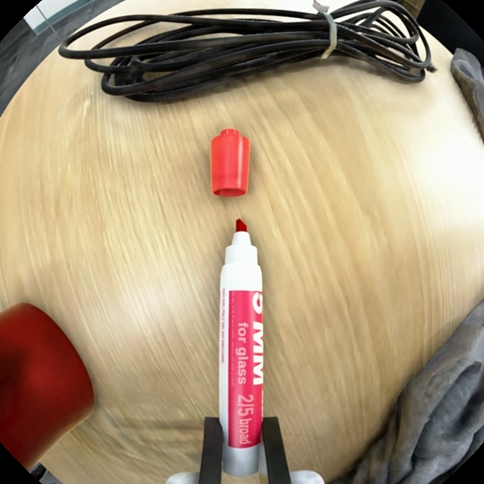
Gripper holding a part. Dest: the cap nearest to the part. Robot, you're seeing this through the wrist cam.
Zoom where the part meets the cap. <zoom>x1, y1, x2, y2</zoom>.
<zoom>150, 180, 300, 330</zoom>
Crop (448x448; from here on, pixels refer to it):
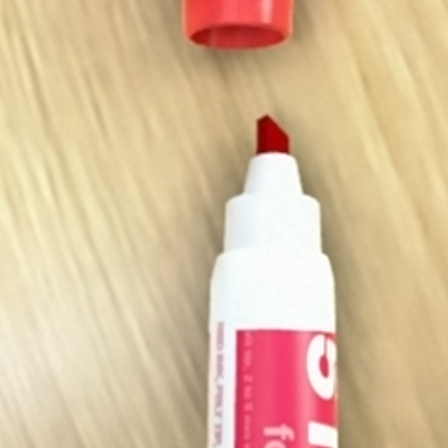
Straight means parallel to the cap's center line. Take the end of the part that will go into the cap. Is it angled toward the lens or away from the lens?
Away from the lens
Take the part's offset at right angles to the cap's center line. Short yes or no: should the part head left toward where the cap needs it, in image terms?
Yes
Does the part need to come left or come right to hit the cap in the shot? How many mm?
Left, 4.6 mm
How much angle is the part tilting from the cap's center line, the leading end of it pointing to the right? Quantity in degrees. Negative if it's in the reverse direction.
1
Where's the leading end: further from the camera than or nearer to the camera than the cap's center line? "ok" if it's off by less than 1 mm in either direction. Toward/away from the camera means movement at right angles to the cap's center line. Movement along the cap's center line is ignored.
further
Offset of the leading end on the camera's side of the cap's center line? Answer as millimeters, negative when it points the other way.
-4.4
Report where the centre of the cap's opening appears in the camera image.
(236, 37)
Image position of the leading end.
(268, 118)
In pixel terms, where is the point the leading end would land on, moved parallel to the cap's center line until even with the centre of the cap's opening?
(268, 45)
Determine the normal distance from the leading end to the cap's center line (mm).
6.3 mm
